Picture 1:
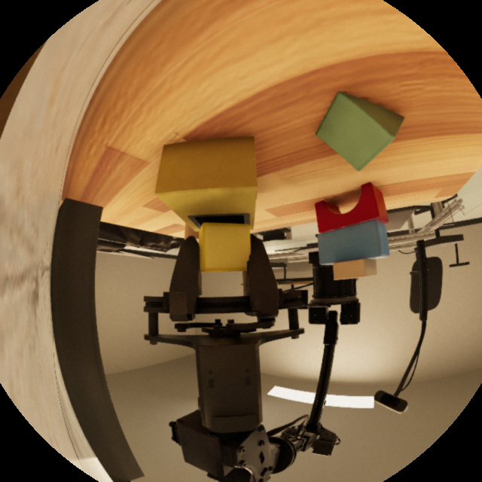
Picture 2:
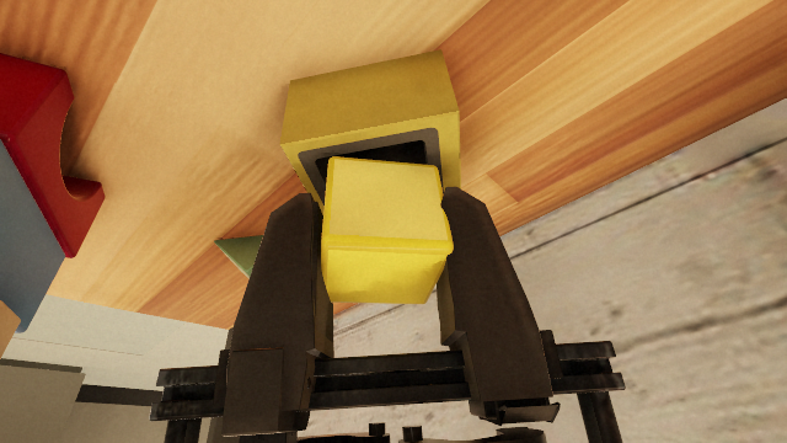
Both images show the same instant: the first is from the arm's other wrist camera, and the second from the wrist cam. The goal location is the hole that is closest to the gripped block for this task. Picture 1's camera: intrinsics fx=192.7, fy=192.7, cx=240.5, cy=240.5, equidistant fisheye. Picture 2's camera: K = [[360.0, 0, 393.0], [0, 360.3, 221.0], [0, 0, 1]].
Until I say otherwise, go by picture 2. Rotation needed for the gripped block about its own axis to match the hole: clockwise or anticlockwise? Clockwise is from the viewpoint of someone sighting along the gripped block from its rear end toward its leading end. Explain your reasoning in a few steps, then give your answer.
Across its leading end, its midline runs from [327, 190] to [426, 197]
Matched to the hole, that would run from [330, 201] to [427, 185]
So it's rolled about 19° clockwise
So: anticlockwise
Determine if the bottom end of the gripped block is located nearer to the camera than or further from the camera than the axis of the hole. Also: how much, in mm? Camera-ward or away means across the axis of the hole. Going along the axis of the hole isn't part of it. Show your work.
Picture 2: leading end at [378, 193], hole at [379, 185]
Picture 1: leading end at [222, 227], hole at [221, 222]
Let g be the gap along the axis, d the offset away from picture 2's camera, and s the offset to the right in picture 2
s ≈ -0.5 mm
In picture 2 it looks 2.6 mm out along the axis: 0.75 g + 0.66 d = 2.6
In picture 1 it looks 2.9 mm out along the axis: 0.96 g - 0.28 d - 0.01 s = 2.9
Solving: g = 3.1 mm, d = 0.4 mm
So: 0.4 mm further
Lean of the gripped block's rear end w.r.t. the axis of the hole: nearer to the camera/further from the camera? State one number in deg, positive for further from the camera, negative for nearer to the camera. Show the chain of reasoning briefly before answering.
If it were straight, the gripped block would be seen about 50° from end-on
It's seen about 46° from end-on
Its rear end leans 50 - 46 = 4° nearer to the camera, so its leading end points further from the camera
So: -4
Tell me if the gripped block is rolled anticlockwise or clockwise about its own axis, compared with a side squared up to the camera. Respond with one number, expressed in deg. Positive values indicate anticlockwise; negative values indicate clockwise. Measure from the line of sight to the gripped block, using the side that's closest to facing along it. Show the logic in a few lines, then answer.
Across its leading end, its midline runs from [327, 190] to [426, 197]
Square to the camera, that would run from [328, 195] to [427, 192]
So it's rolled about 9° clockwise
So: -9
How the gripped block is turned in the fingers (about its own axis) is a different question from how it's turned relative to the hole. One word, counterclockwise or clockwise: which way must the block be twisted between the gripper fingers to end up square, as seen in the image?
counterclockwise
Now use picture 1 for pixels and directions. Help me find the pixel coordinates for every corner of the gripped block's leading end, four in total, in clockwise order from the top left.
[202, 221], [250, 223], [237, 231], [198, 230]
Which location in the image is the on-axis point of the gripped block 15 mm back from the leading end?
[222, 249]
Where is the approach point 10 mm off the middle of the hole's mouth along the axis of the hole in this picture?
[221, 237]
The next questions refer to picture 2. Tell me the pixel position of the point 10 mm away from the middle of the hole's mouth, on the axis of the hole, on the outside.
[381, 211]
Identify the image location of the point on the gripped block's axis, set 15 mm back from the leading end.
[379, 233]
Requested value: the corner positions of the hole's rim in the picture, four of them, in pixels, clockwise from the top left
[313, 159], [424, 139], [433, 206], [343, 221]
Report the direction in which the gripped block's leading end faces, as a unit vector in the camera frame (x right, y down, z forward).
[-0.06, -0.77, 0.63]
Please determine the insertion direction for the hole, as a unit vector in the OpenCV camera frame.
[-0.07, -0.81, 0.58]
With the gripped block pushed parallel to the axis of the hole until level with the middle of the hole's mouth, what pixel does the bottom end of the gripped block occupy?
[377, 186]
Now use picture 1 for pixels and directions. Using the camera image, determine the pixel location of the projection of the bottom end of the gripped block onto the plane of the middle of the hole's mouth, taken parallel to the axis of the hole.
[222, 222]
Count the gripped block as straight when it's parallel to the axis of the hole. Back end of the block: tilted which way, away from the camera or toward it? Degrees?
Away from the camera, 3°
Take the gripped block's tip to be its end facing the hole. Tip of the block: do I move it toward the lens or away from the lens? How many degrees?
Away from the lens, 3°
